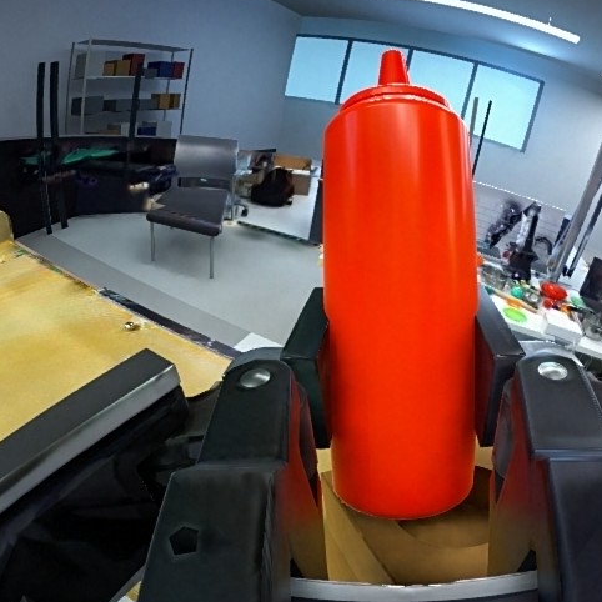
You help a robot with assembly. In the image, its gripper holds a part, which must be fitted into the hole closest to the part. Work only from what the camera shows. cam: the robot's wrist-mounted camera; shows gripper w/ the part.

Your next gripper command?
Swing the part's tail end 11° nearer to the camera, pivoting on its leading end. Move the part 0.014 m to the right and 0.005 m further from the camera. Then push it straight in.
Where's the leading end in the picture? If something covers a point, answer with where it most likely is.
(402,487)
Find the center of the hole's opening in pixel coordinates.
(456,500)
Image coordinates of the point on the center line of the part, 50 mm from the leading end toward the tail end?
(400,279)
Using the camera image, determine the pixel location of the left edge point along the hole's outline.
(390,498)
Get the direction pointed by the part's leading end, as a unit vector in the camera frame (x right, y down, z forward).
[0.02, 1.00, 0.00]
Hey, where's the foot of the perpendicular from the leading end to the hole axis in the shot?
(458,475)
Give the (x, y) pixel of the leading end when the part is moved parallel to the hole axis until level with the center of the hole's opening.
(403,512)
